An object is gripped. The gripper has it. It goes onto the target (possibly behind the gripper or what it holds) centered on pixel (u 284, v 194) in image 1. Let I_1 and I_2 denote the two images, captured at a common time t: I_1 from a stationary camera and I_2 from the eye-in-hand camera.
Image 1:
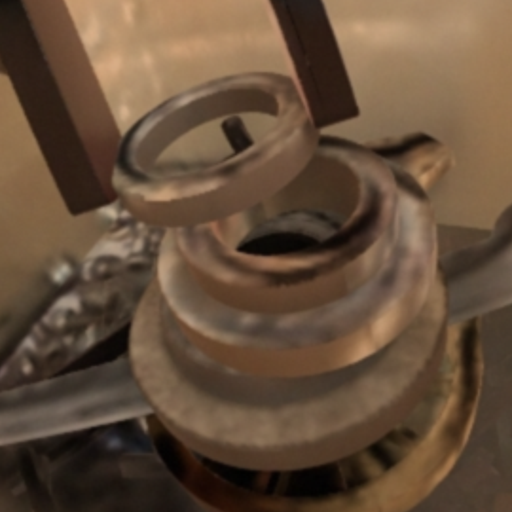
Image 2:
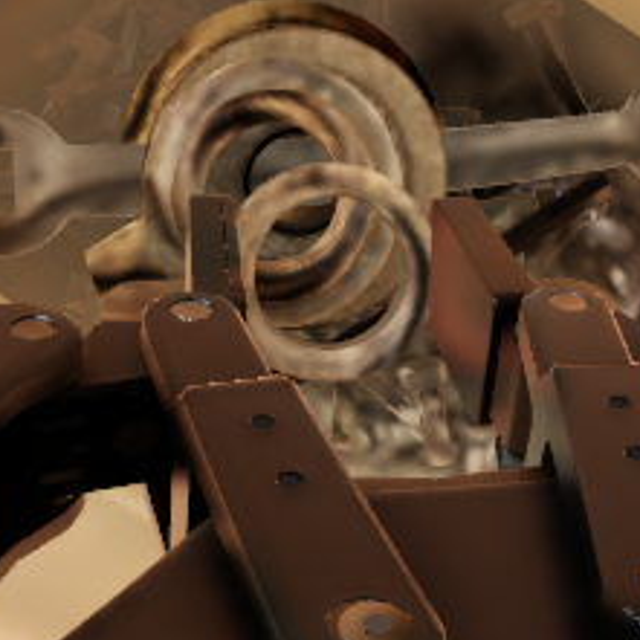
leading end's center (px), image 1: (216, 153)
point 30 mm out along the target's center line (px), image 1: (229, 7)
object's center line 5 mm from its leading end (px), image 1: (205, 129)
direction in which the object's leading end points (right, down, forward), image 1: [0.38, 0.72, 0.58]
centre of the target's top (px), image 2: (272, 196)
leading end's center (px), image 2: (326, 270)
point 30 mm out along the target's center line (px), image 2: (279, 210)
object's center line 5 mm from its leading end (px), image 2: (331, 273)
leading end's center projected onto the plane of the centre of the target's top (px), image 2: (325, 267)
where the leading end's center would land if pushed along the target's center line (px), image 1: (222, 169)
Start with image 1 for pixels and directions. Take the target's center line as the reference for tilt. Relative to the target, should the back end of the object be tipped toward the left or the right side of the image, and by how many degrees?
Toward the right side, 4 degrees
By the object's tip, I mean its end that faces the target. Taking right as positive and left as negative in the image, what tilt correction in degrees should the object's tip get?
-4°
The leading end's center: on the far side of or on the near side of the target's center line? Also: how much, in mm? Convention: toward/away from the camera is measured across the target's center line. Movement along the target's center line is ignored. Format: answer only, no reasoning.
far side, 12.6 mm
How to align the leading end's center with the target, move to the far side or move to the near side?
near side
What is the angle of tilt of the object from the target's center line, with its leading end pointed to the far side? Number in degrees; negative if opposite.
0
